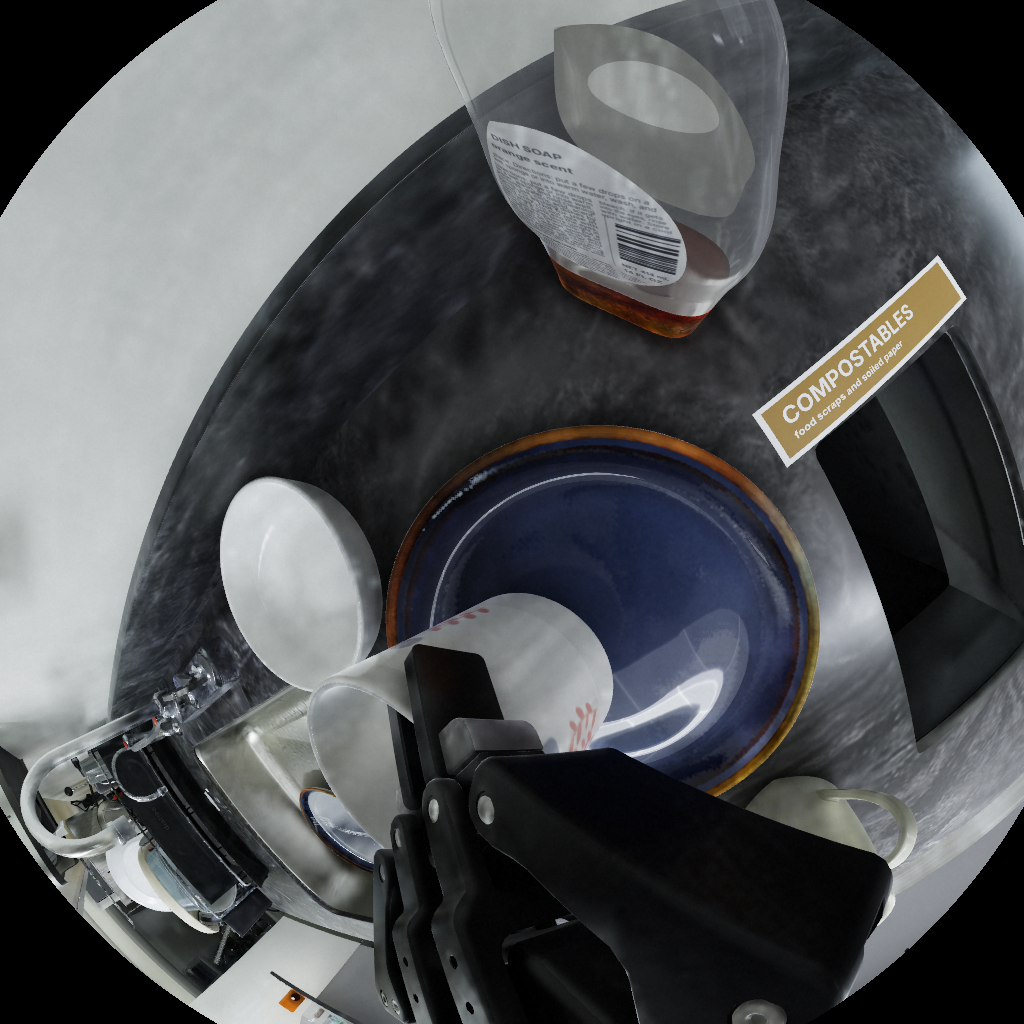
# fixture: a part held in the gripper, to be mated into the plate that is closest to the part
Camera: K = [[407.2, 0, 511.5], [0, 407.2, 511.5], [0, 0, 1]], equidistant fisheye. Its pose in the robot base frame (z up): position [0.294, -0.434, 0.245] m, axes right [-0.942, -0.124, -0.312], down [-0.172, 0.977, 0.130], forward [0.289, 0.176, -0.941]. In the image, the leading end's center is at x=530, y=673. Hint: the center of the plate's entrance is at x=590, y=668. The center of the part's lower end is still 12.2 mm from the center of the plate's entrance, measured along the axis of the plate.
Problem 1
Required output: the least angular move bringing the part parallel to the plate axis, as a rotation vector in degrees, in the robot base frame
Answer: [0, -11, 0]
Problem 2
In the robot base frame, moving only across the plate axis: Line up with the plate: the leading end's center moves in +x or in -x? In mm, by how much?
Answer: -x, 26 mm
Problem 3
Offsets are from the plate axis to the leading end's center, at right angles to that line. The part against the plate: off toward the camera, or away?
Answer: away
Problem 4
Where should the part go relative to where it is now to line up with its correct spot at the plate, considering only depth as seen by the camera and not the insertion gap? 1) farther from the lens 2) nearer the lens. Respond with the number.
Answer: 2
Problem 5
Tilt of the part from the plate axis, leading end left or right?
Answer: right
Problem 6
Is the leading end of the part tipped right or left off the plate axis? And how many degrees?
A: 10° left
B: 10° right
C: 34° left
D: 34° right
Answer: B
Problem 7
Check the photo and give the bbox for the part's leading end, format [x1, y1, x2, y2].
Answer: [459, 592, 613, 743]
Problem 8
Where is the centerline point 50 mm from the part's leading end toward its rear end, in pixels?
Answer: x=470, y=727
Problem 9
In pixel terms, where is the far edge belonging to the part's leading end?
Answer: x=507, y=730
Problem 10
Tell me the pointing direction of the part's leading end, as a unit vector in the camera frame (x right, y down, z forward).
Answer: [0.48, -0.09, 0.87]
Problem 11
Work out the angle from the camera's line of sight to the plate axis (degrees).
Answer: 30°
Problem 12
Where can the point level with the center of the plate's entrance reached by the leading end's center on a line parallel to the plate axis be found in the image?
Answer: x=536, y=662
